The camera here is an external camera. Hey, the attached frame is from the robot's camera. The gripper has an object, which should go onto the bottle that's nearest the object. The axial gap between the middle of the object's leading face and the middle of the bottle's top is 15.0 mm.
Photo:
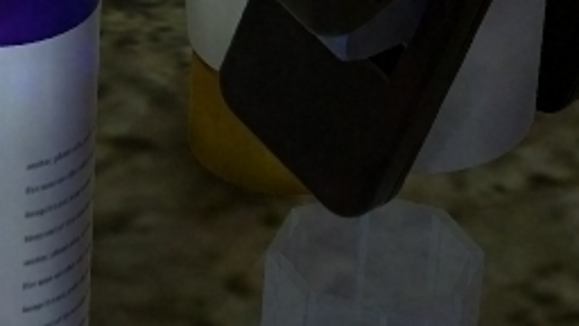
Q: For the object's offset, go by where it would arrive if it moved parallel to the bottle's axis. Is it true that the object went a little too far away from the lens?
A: Yes
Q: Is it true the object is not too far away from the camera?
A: No
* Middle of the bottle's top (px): [375, 252]
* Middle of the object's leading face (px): [399, 100]
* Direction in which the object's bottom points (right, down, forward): [-0.06, 0.86, 0.50]
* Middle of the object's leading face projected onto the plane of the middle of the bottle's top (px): [388, 220]
